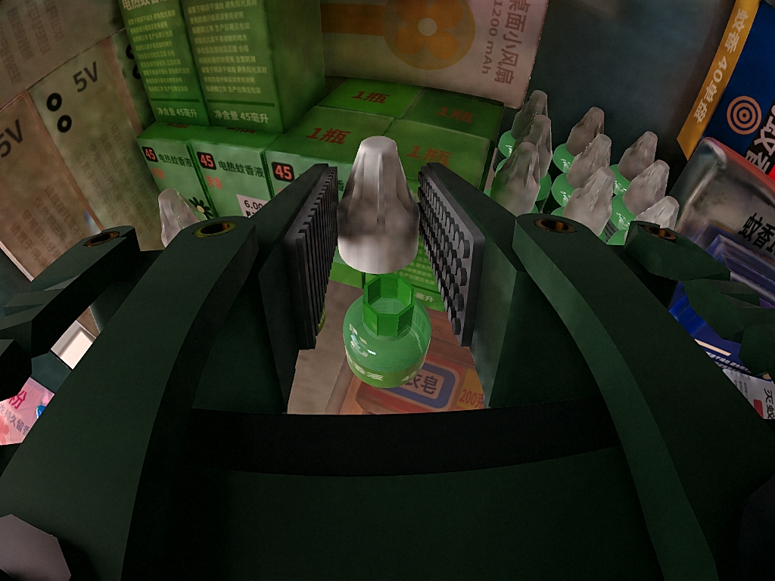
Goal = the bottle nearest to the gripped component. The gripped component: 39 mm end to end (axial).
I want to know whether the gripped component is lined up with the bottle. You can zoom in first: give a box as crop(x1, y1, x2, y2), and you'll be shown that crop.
crop(250, 110, 540, 400)
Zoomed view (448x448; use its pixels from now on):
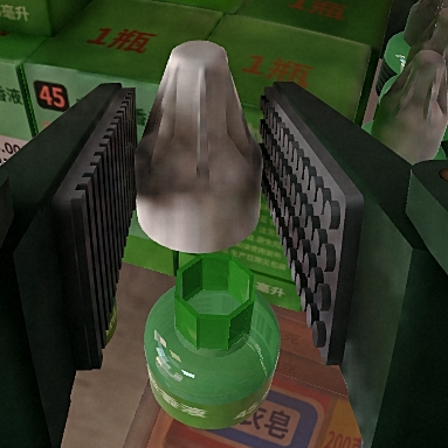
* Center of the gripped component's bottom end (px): (198, 210)
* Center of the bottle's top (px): (215, 285)
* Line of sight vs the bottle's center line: 34 degrees
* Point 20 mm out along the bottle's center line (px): (217, 236)
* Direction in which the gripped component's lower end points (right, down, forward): [-0.02, 0.66, 0.75]
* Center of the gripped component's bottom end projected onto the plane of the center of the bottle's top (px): (197, 276)
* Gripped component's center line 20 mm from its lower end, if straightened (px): (199, 142)
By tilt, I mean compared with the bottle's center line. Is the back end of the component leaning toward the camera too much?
No
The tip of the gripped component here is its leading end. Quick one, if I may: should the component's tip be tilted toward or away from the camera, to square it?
Away
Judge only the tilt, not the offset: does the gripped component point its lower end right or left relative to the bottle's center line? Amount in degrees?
1 degree right
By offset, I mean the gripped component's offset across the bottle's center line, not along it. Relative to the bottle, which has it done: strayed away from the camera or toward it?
away
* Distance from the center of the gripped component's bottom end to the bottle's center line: 5.1 mm
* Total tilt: 6 degrees
